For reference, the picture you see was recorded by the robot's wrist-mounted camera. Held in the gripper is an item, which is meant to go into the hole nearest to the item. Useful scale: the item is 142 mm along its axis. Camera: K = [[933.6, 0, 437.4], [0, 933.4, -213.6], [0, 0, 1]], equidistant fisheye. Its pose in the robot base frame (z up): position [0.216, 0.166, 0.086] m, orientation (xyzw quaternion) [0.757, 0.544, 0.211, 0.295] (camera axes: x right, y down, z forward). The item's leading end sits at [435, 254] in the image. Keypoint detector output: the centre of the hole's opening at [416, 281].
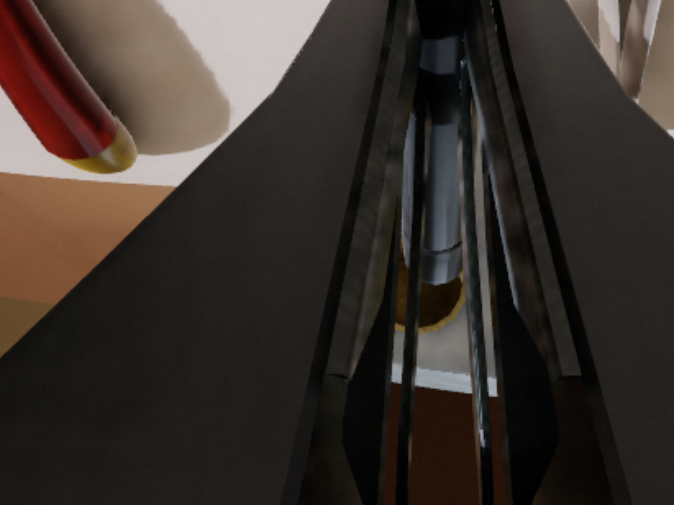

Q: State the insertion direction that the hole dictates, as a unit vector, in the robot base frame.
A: [0.96, -0.27, 0.00]

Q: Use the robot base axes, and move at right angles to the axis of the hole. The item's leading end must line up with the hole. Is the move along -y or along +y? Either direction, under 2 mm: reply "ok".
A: -y

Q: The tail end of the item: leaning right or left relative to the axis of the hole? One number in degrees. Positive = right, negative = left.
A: +5

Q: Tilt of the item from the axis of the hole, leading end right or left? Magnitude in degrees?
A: left, 5°

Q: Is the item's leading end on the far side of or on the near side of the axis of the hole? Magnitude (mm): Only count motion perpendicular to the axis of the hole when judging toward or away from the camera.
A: far side, 1.7 mm

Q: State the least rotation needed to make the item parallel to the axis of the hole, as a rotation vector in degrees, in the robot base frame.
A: [1, 5, 4]

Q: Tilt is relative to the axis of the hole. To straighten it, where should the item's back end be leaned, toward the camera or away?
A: It should be leaned toward the camera.

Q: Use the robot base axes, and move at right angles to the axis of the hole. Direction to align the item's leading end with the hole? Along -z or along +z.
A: +z

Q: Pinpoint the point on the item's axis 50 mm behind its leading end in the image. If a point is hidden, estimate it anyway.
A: [437, 78]

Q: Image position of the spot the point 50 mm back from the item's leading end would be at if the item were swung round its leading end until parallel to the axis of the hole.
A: [409, 111]

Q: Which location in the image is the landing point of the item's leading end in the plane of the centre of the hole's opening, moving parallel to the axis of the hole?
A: [438, 267]

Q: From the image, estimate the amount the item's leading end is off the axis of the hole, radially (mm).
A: 4.3 mm
